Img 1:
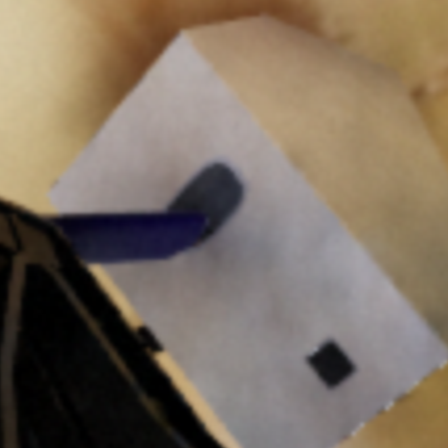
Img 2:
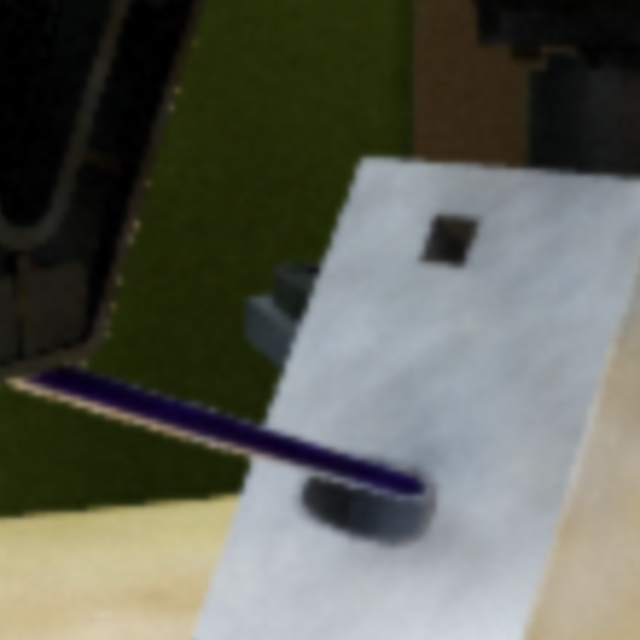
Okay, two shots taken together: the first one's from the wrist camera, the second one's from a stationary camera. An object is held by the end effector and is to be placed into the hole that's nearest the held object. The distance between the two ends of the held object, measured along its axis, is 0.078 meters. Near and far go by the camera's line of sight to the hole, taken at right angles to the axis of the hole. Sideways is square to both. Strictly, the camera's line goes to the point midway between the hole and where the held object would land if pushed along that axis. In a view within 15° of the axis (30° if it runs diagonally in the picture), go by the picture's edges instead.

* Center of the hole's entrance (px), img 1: (202, 206)
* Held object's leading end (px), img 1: (193, 234)
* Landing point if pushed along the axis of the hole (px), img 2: (403, 486)
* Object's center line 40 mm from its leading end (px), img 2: (116, 398)
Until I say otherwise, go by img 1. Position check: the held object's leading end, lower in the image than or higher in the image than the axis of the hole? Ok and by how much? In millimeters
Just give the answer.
Lower, 3.6 mm
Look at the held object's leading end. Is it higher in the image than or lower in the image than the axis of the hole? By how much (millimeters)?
Lower, 3.6 mm
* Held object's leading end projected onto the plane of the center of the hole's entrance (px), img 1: (194, 234)
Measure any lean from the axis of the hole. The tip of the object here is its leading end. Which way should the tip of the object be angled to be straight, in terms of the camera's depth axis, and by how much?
Toward the camera, 6°
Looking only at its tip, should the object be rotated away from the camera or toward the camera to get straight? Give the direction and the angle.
Toward the camera, 6°
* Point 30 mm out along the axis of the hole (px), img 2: (202, 407)
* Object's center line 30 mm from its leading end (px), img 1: (84, 241)
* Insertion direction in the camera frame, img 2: [0.41, 0.35, 0.84]
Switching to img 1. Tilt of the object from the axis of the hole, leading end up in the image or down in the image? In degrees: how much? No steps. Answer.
Down, 10°
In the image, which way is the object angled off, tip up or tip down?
Tip down
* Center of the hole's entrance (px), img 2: (363, 496)
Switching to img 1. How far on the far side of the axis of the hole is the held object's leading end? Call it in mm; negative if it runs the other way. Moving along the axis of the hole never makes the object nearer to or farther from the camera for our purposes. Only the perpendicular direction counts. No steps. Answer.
3.6
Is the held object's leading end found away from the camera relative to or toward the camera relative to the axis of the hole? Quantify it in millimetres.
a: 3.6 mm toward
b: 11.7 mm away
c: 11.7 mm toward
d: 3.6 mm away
d
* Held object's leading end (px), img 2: (401, 485)
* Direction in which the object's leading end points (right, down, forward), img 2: [0.57, 0.25, 0.78]
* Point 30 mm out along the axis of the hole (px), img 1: (90, 250)
